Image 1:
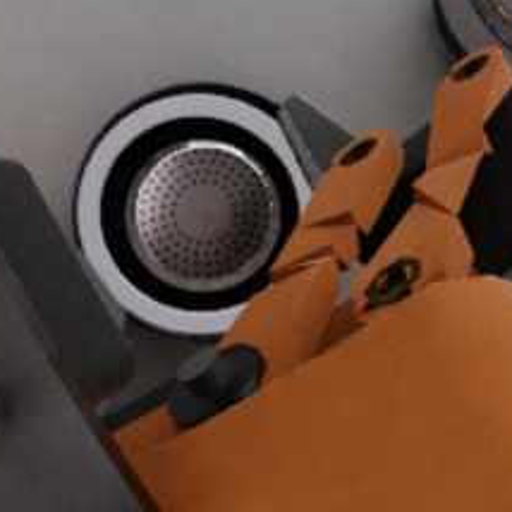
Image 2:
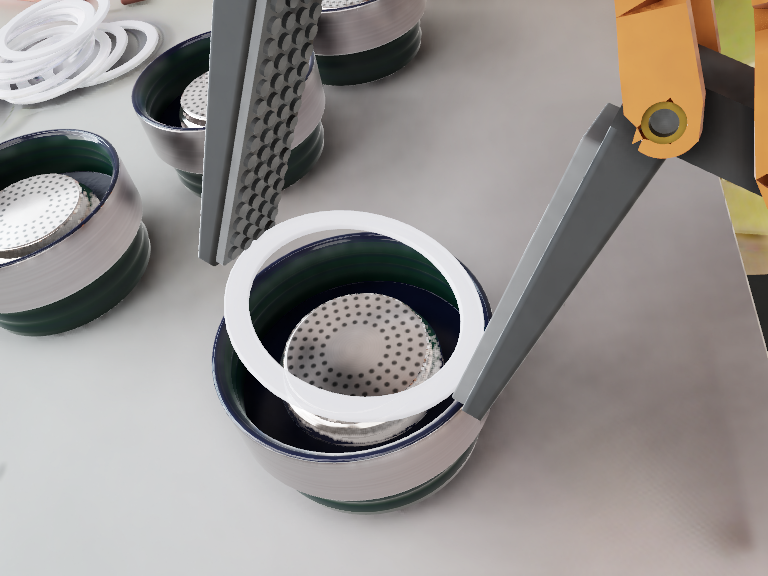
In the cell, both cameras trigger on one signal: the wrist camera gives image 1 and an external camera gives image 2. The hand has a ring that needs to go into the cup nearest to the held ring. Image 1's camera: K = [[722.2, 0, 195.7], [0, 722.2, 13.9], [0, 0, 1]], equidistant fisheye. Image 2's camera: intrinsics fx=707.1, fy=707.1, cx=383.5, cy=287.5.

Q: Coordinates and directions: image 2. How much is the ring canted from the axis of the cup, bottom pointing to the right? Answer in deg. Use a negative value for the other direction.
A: -17.0
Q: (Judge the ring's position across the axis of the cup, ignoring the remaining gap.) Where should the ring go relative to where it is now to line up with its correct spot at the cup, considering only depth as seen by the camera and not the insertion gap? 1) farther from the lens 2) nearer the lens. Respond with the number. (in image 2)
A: 1
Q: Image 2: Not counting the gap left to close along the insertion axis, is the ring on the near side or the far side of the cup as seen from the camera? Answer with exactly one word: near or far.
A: near
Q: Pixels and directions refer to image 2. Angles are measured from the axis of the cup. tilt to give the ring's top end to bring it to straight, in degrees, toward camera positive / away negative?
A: -6.4°
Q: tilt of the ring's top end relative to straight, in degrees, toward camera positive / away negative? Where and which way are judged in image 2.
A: +6.4°
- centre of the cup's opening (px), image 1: (206, 209)
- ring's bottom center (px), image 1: (198, 216)
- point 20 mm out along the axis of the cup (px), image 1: (210, 201)
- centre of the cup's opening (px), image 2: (350, 331)
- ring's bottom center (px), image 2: (356, 307)
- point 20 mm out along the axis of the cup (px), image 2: (333, 276)
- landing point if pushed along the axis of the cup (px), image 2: (363, 333)
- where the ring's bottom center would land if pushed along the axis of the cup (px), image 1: (196, 219)
